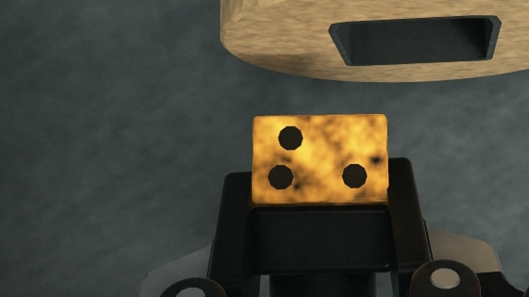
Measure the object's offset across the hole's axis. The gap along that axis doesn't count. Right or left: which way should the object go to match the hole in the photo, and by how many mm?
Right, 22.1 mm

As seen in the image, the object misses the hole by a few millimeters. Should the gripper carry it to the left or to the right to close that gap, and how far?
To the right, 22.1 mm

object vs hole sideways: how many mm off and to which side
22.1 mm, left
